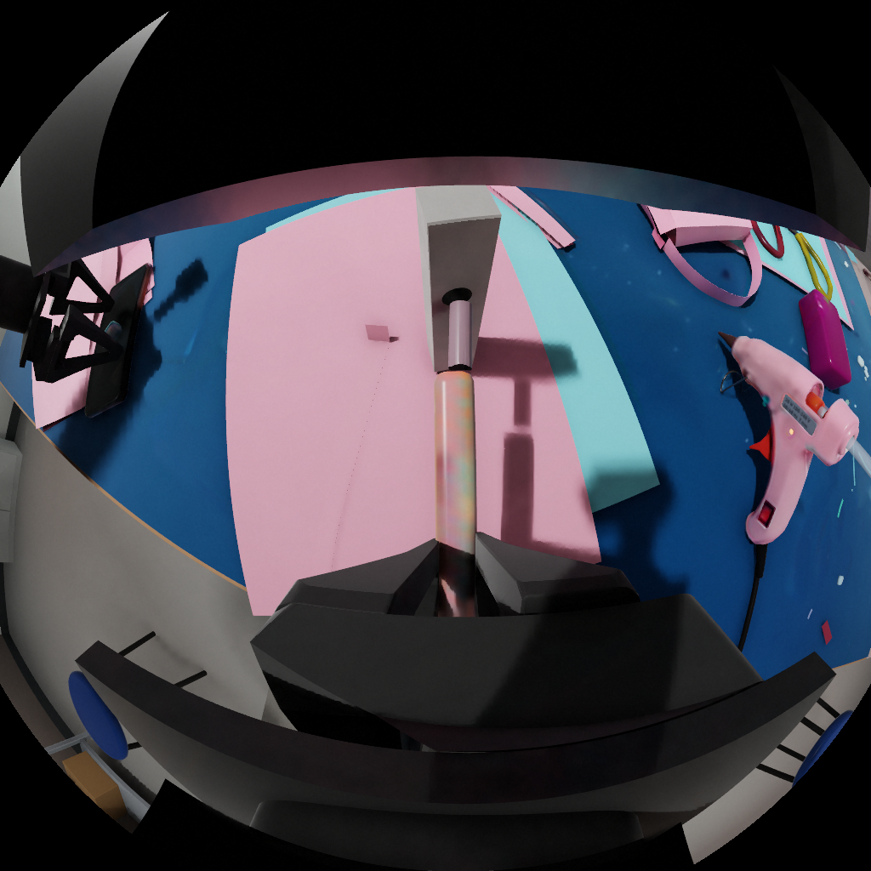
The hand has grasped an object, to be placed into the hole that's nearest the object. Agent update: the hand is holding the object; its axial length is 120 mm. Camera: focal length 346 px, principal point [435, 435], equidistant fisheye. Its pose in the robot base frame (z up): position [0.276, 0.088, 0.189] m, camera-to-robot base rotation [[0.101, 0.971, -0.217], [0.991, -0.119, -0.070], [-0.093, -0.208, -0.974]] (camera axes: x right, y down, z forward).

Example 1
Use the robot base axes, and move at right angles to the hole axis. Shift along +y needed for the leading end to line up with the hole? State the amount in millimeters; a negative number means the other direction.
-1
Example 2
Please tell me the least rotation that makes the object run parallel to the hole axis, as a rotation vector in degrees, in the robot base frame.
[1, -7, 13]
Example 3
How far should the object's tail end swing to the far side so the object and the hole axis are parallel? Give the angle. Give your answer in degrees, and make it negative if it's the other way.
-5
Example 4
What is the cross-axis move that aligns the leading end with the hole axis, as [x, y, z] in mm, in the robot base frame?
[0.1, -0.6, 0.3]
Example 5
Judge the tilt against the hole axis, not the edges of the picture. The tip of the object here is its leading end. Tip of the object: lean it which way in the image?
Left
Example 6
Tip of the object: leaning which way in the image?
Right
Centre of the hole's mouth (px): [457, 297]
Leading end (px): [460, 305]
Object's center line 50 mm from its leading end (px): [463, 433]
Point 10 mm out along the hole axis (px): [463, 317]
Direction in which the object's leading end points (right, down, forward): [0.00, -1.00, 0.10]
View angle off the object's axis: 63 deg
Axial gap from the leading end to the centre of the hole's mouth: 4 mm
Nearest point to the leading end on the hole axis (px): [459, 305]
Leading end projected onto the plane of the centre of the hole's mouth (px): [458, 297]
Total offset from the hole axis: 1 mm
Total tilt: 14 deg
